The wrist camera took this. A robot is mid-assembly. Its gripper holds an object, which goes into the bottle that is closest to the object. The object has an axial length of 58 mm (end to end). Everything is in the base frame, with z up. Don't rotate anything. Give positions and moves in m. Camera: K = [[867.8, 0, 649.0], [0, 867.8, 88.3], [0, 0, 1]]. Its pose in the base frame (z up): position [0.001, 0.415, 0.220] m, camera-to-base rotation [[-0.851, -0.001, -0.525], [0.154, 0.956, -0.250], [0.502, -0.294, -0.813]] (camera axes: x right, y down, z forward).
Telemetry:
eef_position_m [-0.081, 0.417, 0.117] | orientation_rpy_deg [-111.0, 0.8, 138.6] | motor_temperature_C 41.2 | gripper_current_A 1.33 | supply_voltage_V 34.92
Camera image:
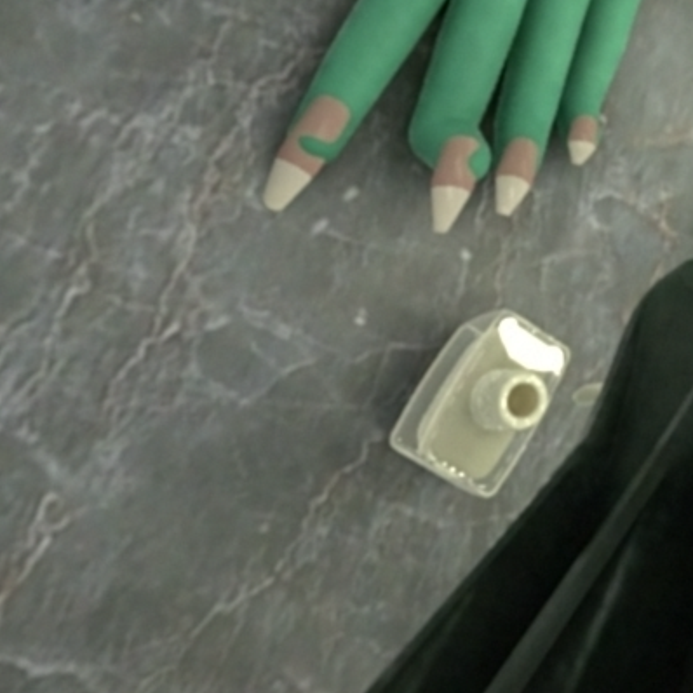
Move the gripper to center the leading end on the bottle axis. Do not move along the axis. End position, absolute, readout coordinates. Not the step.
[-0.079, 0.417, 0.117]
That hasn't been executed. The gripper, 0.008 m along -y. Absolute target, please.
[-0.081, 0.409, 0.117]
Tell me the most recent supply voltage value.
34.92 V
